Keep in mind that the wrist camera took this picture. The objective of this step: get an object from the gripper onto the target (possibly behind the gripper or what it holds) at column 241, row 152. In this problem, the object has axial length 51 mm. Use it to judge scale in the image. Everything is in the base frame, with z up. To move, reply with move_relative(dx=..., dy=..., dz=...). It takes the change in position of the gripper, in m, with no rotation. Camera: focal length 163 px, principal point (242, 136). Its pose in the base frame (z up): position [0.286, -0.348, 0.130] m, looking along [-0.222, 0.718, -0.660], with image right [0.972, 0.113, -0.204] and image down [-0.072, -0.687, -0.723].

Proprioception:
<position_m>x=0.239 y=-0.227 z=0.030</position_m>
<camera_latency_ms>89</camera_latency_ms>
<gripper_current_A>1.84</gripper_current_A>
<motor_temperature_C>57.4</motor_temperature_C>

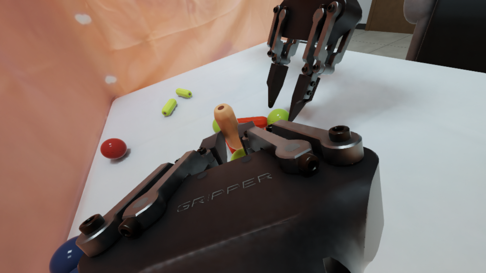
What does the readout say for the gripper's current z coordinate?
0.030 m
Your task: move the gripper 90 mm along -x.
move_relative(dx=-0.090, dy=0.000, dz=0.000)
